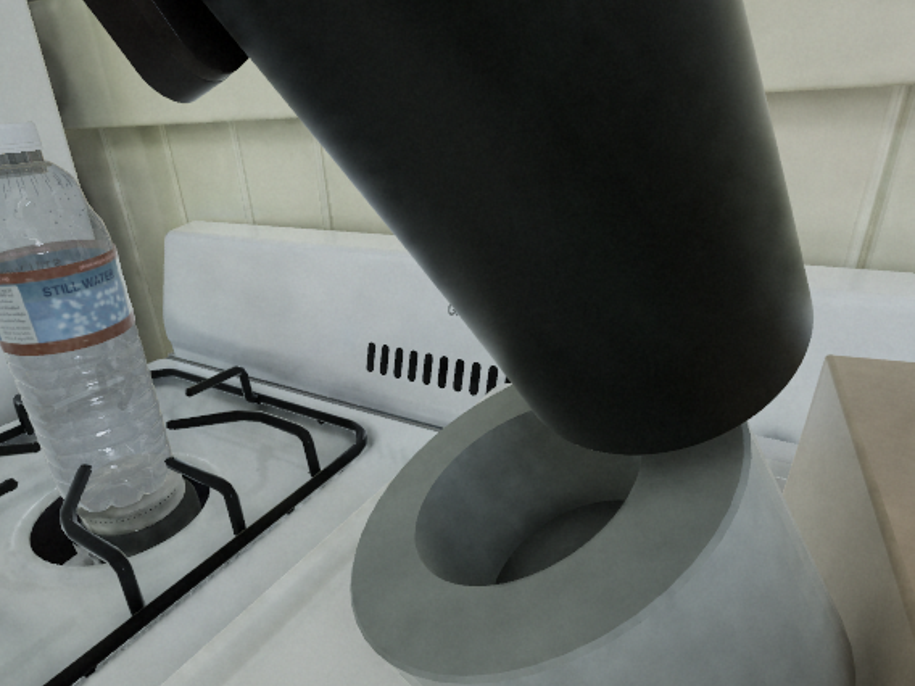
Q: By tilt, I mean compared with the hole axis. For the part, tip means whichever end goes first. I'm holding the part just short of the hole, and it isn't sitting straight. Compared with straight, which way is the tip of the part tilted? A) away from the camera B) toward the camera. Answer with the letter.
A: A

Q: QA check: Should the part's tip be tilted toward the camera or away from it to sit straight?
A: The tip should be tilted 21.4° toward the camera.

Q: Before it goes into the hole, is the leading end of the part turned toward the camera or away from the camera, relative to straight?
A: away

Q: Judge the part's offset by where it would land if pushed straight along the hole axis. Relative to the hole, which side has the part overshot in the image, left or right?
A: Right
